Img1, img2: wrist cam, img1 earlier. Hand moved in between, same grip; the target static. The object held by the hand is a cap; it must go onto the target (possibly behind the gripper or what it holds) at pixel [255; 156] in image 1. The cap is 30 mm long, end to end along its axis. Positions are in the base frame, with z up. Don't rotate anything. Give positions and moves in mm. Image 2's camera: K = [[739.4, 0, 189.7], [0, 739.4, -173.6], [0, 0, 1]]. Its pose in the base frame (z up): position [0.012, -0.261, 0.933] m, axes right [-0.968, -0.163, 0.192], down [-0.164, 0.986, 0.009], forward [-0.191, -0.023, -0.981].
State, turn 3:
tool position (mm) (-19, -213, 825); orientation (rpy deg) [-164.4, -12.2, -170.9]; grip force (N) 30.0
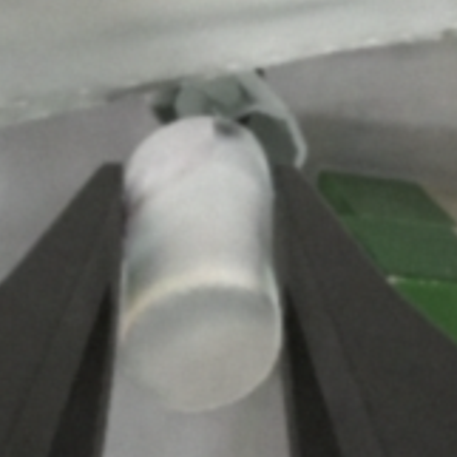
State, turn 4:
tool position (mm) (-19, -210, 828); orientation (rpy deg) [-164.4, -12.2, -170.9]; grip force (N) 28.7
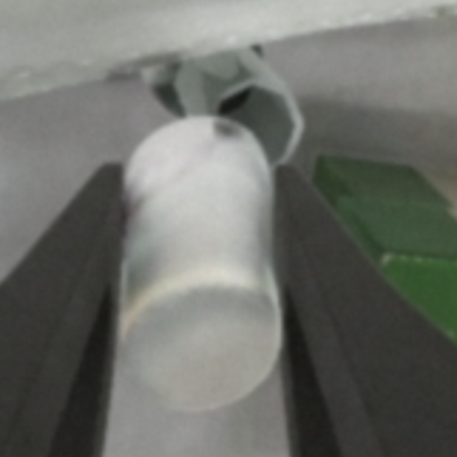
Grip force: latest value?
28.7 N
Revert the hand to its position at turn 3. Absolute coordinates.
(-19, -213, 825)
